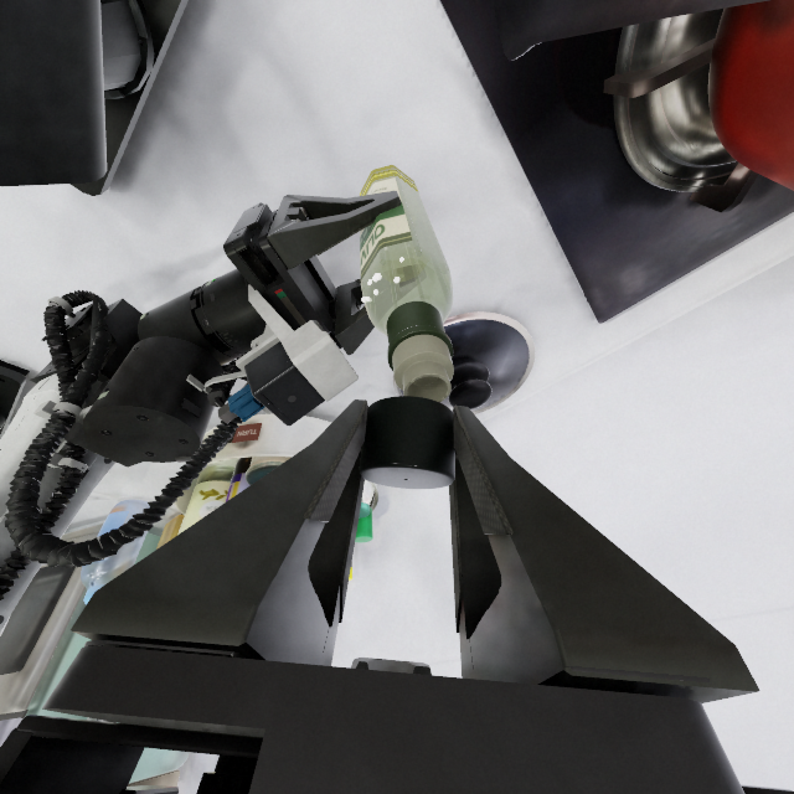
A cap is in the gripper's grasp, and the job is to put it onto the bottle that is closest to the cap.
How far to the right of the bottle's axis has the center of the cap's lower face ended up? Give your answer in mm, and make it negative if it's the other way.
-8.0
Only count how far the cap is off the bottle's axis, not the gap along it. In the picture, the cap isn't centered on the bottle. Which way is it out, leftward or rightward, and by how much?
Leftward, 8.0 mm
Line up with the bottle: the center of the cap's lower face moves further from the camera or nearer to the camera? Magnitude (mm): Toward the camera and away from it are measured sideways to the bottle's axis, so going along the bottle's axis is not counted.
further, 6.6 mm
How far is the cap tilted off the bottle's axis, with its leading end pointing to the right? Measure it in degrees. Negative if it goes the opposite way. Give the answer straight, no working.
12
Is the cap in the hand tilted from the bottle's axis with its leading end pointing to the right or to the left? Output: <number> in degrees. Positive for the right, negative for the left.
12
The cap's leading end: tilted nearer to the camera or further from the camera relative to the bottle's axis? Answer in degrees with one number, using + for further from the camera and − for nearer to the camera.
-13
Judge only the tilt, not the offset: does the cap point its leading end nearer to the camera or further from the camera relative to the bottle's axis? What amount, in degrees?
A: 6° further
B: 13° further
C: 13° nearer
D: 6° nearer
C
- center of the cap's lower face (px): (410, 415)
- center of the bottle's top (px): (427, 391)
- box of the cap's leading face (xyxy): [366, 395, 454, 431]
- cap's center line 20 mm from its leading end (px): (406, 473)
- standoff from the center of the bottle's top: 15.4 mm
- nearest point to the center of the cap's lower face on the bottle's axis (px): (434, 422)
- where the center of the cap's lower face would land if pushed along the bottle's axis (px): (405, 384)
